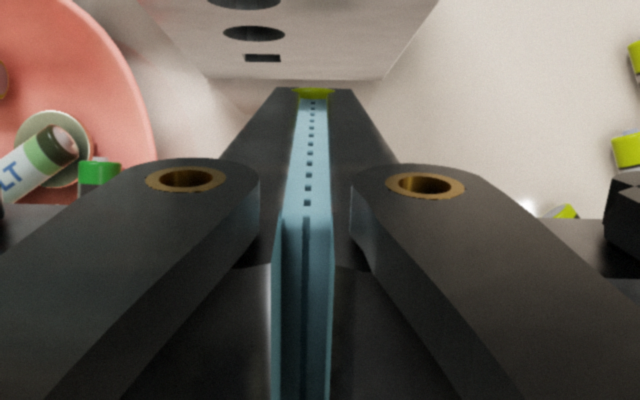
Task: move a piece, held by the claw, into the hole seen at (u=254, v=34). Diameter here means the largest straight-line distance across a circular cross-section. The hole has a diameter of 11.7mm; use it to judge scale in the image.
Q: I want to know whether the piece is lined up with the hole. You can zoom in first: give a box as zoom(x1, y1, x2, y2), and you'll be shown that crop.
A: zoom(200, 0, 490, 290)
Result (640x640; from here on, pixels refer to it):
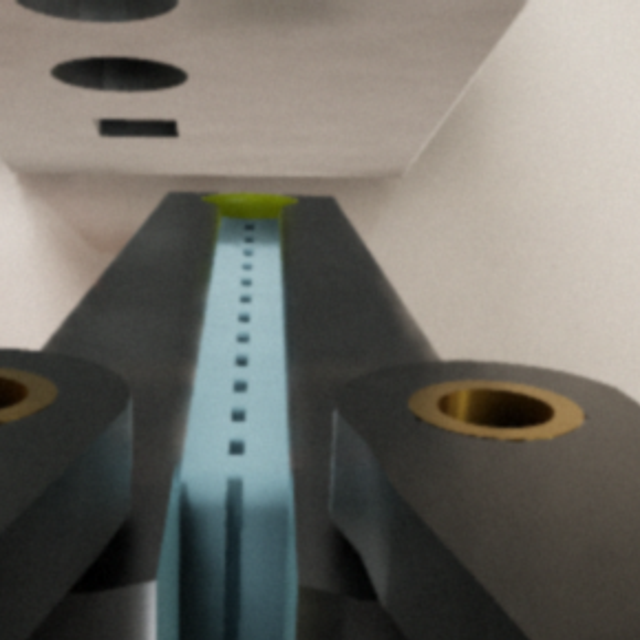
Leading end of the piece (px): (249, 201)
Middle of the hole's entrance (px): (119, 75)
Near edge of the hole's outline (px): (116, 56)
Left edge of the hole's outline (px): (50, 73)
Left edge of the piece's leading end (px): (187, 200)
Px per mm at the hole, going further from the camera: 3.0
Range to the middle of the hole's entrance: 12.0 cm
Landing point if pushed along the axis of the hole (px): (250, 65)
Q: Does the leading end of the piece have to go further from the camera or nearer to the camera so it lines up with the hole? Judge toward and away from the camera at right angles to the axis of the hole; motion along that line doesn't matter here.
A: Further
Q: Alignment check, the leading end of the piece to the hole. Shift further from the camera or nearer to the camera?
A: Further
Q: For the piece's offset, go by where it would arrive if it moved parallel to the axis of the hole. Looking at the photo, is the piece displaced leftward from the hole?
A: No
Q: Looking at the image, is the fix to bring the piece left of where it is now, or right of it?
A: The fix is to bring it left.
